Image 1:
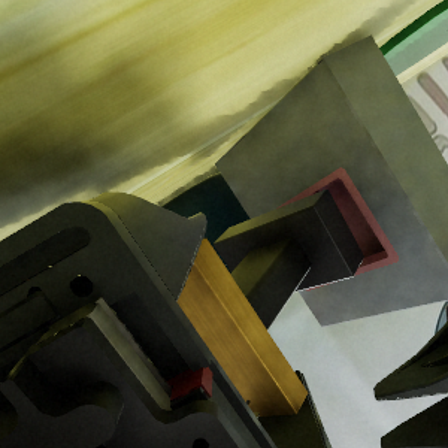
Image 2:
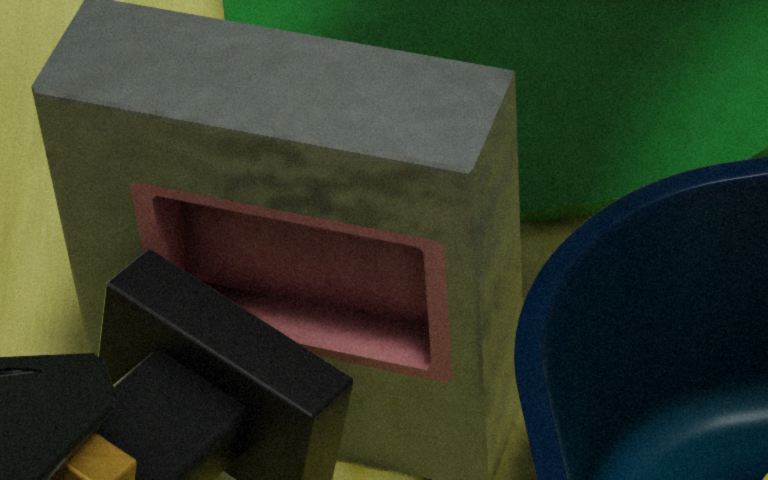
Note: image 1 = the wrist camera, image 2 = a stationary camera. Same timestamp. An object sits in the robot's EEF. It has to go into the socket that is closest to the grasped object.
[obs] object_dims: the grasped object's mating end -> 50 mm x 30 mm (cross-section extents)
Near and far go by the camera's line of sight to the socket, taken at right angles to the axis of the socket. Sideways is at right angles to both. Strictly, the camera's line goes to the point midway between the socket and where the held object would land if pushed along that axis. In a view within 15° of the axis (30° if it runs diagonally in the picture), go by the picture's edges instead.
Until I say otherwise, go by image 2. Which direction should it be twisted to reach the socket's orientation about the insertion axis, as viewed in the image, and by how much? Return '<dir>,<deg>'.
counterclockwise,10

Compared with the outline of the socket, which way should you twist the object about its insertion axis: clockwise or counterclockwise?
Twist it counterclockwise.

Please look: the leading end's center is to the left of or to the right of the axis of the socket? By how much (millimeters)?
2.3 mm left

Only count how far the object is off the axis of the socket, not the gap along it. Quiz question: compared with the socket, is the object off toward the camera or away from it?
Away from it

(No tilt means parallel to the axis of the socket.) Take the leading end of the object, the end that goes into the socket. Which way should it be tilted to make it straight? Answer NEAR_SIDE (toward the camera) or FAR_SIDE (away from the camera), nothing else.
NEAR_SIDE

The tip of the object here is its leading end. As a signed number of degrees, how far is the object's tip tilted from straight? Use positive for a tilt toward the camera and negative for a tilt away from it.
-2°

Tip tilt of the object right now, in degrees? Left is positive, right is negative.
-18°

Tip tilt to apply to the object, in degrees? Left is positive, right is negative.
+18°
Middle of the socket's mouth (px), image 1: [321, 237]
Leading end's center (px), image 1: [293, 241]
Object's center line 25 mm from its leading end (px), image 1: [266, 276]
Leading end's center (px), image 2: [242, 362]
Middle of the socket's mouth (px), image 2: [293, 284]
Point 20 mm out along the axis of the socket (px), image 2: [258, 358]
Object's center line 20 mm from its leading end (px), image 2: [178, 419]
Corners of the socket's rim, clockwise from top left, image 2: [151, 194], [422, 248], [431, 371], [173, 317]
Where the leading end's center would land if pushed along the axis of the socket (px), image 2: [272, 300]
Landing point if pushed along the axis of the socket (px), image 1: [320, 221]
